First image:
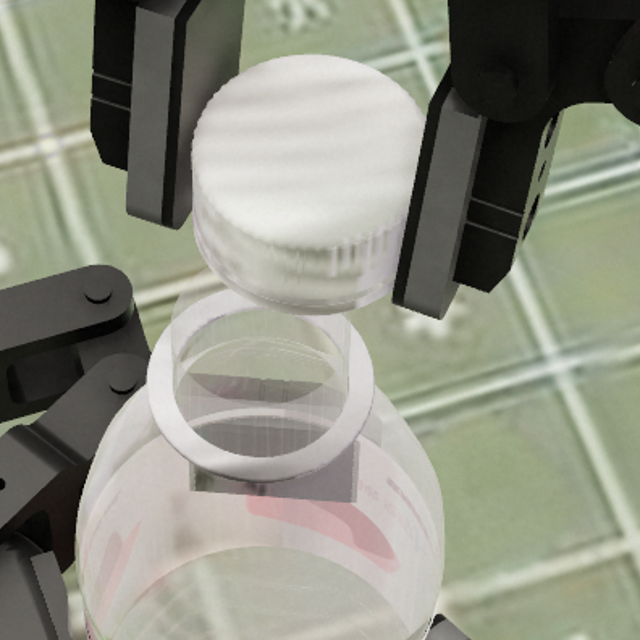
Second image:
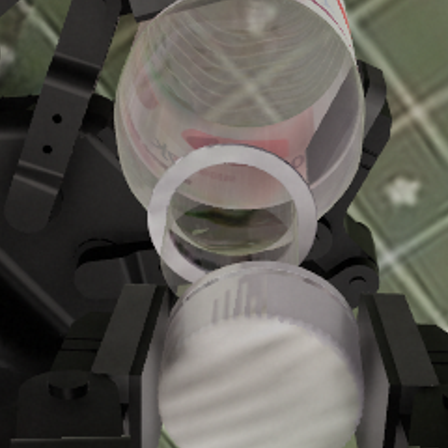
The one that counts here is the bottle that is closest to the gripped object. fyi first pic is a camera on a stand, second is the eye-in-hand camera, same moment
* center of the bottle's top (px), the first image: [261, 379]
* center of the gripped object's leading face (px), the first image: [310, 218]
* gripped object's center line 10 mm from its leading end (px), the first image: [312, 173]
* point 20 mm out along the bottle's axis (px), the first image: [261, 305]
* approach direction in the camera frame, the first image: [-0.05, 0.50, 0.86]
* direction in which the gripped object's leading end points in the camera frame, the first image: [-0.05, 0.52, 0.85]
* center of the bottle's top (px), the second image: [232, 222]
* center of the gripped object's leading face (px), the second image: [262, 344]
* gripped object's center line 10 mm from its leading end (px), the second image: [261, 381]
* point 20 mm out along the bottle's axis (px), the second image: [228, 277]
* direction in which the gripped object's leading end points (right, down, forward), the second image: [0.07, -0.49, 0.87]
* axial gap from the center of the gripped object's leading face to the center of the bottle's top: 42.5 mm
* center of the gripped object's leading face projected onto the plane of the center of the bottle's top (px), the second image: [264, 215]
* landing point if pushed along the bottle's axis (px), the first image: [305, 383]

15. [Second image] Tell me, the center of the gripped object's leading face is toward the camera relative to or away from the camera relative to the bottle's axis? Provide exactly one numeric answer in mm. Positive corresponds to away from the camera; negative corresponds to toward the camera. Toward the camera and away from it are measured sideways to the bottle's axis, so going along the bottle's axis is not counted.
-1.8

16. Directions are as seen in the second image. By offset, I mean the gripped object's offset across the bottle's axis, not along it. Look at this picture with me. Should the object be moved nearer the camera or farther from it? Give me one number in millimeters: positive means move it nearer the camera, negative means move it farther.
-1.8 mm

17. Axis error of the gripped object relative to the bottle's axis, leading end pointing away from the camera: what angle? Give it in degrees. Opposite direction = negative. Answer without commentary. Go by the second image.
+1

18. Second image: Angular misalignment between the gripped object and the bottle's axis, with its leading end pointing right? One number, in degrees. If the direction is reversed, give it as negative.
0

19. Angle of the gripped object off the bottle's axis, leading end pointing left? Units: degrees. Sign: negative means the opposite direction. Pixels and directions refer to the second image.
0
